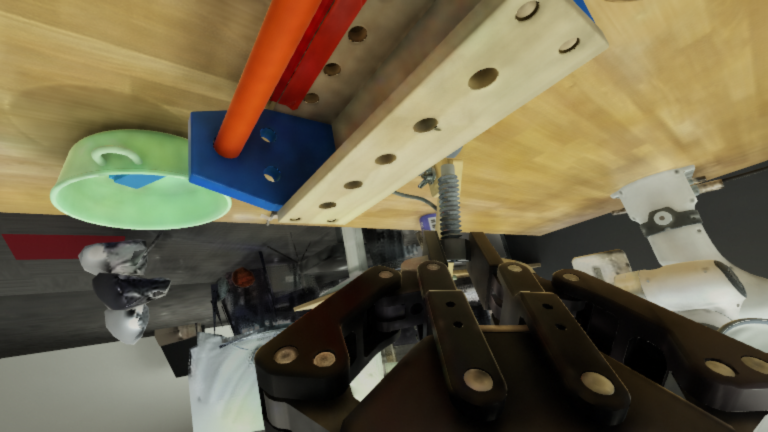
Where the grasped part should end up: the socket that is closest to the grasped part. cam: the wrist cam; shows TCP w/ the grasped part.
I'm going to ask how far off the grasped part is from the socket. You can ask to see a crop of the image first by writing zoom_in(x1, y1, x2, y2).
zoom_in(350, 50, 530, 230)
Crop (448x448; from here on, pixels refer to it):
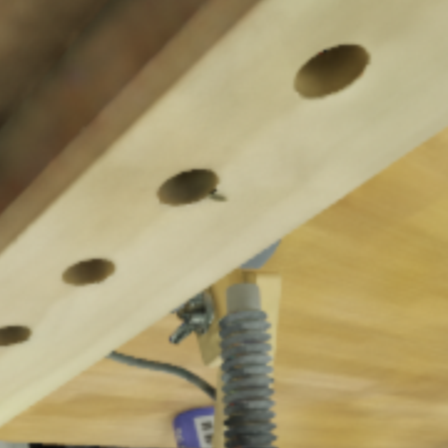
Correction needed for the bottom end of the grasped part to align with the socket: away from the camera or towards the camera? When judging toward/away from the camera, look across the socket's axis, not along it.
away
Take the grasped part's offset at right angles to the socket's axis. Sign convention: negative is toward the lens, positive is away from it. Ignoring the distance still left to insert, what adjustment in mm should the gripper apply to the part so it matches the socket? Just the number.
2
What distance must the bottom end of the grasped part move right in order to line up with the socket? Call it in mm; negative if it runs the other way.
-6
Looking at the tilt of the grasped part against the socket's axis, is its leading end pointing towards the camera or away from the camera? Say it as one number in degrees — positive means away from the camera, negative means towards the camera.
-2
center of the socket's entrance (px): (188, 188)
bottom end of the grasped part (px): (242, 287)
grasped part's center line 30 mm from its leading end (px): (249, 423)
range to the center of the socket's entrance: 19.7 cm
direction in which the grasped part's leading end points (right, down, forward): [-0.01, -0.97, 0.22]
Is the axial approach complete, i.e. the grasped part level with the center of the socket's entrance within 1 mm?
no
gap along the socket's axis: 28 mm
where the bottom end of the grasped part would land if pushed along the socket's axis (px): (211, 176)
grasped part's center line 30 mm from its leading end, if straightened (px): (279, 417)
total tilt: 12 degrees
